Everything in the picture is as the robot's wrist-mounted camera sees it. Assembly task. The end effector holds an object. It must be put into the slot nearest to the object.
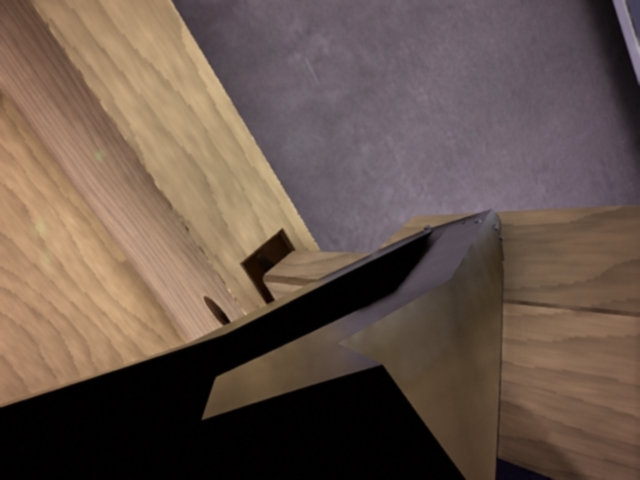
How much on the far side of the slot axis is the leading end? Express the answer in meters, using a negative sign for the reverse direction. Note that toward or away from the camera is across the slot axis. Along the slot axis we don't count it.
0.0023

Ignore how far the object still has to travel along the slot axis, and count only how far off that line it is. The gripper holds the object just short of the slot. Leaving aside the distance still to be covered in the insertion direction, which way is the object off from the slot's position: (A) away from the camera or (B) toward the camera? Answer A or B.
A

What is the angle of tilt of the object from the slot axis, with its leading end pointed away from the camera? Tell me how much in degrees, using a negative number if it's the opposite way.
1

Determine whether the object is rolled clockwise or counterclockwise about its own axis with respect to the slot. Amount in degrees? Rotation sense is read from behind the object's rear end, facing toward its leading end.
Clockwise, 1 degree
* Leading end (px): [303, 304]
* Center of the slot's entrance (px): [290, 291]
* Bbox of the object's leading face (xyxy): [258, 248, 344, 360]
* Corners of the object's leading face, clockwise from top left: [258, 277], [293, 248], [344, 330], [312, 360]
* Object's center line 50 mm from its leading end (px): [488, 335]
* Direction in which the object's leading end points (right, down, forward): [-0.54, 0.00, 0.84]
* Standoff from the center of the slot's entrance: 0.0023 m
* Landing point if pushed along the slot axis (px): [297, 303]
